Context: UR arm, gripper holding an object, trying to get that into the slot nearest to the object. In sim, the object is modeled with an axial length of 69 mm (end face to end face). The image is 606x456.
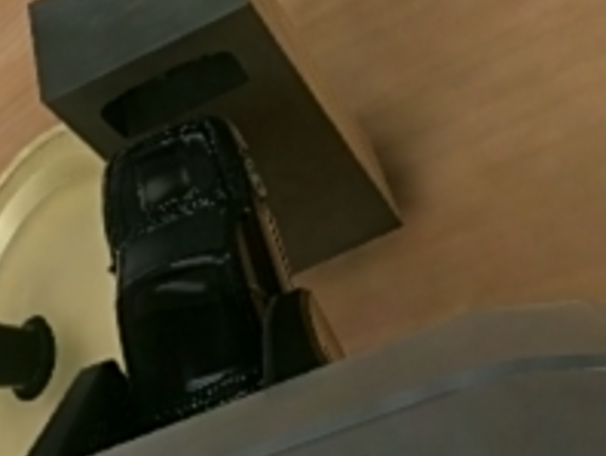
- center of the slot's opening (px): [173, 93]
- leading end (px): [164, 134]
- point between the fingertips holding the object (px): [219, 367]
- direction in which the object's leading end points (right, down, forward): [-0.25, -0.78, 0.58]
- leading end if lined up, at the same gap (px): [182, 130]
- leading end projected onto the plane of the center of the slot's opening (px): [155, 97]
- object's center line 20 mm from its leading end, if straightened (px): [186, 225]
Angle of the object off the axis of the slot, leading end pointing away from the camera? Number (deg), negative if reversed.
-8
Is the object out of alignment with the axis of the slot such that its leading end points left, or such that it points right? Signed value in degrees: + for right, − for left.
-1
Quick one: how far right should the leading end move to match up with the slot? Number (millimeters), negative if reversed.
3.4
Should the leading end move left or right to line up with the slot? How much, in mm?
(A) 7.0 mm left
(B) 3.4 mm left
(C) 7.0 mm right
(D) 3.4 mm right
D
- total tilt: 8 degrees
